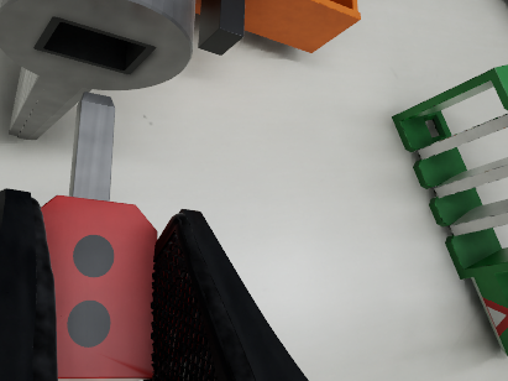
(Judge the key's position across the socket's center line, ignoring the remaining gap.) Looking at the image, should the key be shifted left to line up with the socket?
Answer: Yes
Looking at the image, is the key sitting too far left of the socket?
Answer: No
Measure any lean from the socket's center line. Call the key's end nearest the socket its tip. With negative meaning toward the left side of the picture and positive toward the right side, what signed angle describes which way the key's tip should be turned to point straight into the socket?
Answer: +3°
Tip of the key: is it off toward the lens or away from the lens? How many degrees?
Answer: Away from the lens, 2°
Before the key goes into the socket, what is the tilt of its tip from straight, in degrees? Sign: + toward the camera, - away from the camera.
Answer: -2°
